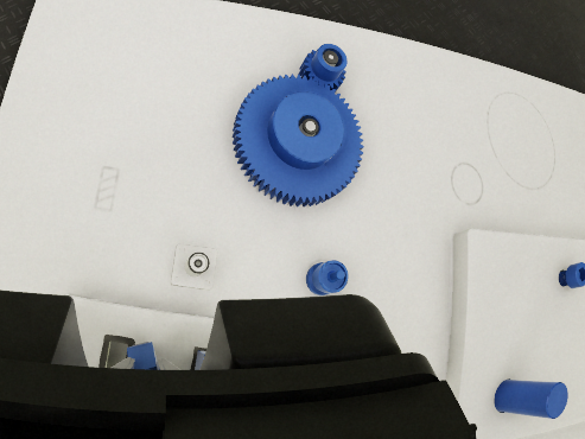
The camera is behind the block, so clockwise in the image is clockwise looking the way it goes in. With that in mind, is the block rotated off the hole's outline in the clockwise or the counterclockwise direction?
It's rotated off in the counterclockwise direction.

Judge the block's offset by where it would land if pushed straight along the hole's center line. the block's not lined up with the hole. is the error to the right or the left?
to the right

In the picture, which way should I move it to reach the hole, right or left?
left

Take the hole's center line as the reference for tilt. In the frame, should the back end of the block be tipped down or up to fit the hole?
up

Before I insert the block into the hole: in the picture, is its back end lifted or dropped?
Dropped

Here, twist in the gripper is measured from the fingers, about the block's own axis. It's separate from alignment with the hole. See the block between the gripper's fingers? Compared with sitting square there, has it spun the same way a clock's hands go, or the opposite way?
It has spun the opposite way to a clock's hands, by 15°.

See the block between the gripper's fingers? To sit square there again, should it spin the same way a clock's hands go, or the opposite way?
It should spin the same way as a clock's hands, by 15°.
